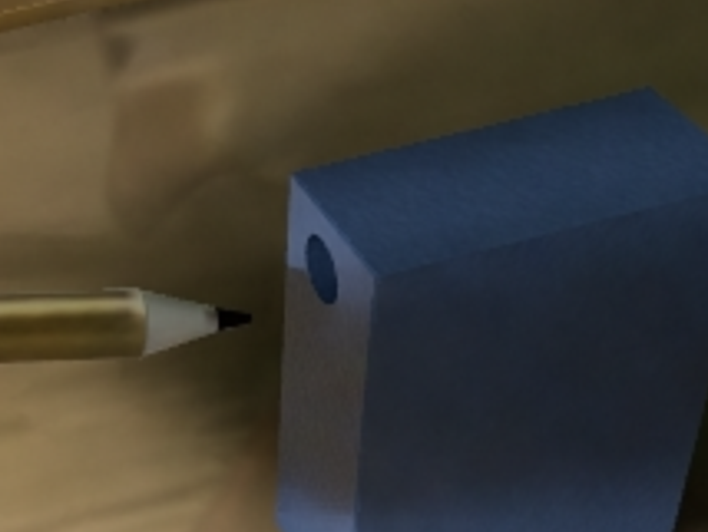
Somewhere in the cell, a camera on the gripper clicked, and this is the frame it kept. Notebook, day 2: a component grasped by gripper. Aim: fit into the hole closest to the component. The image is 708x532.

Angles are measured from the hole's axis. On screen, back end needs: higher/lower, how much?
Lower, 12°
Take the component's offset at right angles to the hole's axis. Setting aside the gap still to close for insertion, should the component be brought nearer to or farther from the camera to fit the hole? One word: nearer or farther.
farther
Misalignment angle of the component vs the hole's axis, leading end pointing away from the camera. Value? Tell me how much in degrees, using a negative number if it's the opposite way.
-3
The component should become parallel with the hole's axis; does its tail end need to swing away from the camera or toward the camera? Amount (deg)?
toward, 3 deg
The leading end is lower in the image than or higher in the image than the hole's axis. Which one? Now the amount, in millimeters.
lower, 4 mm
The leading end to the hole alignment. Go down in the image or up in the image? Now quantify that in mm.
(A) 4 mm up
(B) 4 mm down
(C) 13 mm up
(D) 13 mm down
A
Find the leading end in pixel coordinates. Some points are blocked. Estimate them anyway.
[253, 318]
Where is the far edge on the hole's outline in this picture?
[308, 273]
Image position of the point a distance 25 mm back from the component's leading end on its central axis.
[54, 326]
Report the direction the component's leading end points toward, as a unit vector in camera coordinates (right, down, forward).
[0.99, -0.04, 0.11]
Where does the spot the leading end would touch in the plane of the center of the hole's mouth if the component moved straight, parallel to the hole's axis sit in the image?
[341, 295]
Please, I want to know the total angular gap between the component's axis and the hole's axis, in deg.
12 deg
